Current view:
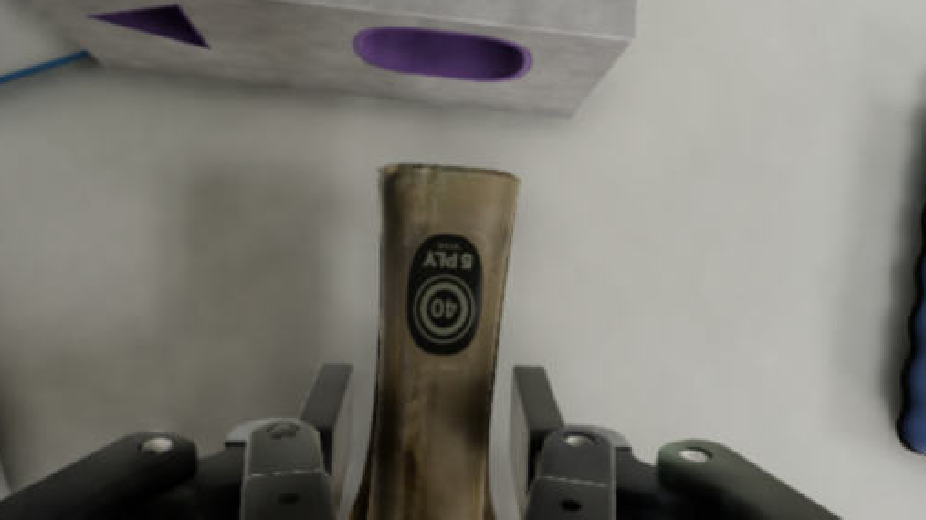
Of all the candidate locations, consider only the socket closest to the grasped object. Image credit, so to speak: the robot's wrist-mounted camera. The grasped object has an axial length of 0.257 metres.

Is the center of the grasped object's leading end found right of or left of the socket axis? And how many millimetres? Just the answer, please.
right, 4.1 mm
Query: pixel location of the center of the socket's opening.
(443, 56)
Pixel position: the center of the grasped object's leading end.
(449, 171)
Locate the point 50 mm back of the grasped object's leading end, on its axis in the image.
(429, 387)
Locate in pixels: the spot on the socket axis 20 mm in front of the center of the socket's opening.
(435, 136)
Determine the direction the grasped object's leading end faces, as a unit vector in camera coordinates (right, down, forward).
[0.08, -0.99, 0.14]
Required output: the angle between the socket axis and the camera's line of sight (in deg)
71°
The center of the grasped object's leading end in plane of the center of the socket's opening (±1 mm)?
no
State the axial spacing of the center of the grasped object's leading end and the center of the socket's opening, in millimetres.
28.4 mm
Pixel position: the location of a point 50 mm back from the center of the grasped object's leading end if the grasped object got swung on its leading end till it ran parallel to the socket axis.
(428, 388)
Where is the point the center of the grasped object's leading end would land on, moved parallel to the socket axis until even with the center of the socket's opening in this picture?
(460, 57)
